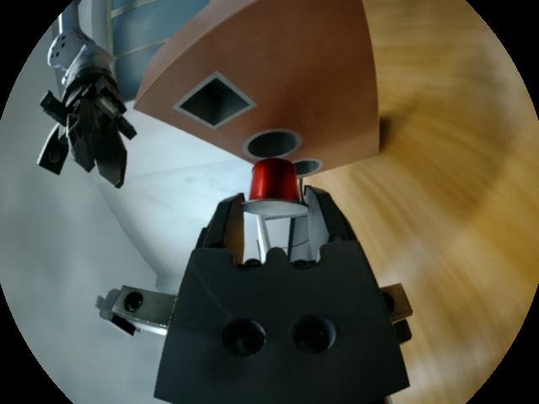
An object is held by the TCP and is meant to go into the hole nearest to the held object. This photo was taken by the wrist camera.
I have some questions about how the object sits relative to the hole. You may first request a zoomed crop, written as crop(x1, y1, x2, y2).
crop(220, 110, 350, 240)
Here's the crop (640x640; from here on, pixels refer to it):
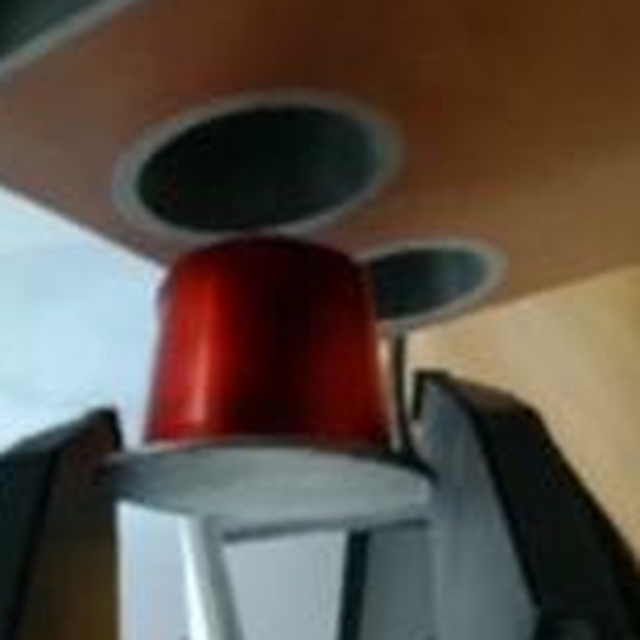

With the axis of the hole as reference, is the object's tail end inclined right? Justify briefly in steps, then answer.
Leading end at x=268, y=252
20 mm back along its center line: x=265, y=419
If it were straight, that would be at x=296, y=417
The difference has a component of 30.7 px left
At about 9.12 px/mm, that's 30.7 / 9.12 = 3.4 mm
Its tail end leans asin(3.4 / 20) = 10° that way, so its leading end points right
=> no

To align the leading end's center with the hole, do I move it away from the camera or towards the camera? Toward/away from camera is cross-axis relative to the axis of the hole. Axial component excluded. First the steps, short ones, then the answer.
Leading end at x=268, y=252, hole at x=258, y=176
Gap along the axis ≈ 7.7 mm
Pushed straight in, it lands at x=257, y=195
Its miss has a component of 19.0 px away from the camera
Scale that way ≈ 4.12 px/mm
Offset = 19.0 / 4.12 = 4.6 mm
=> towards
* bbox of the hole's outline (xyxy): [137, 106, 378, 233]
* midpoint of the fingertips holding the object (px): x=267, y=411
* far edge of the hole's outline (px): x=268, y=229
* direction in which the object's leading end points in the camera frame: [0.02, -0.97, 0.24]
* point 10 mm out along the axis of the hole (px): x=272, y=253
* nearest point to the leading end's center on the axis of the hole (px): x=269, y=235
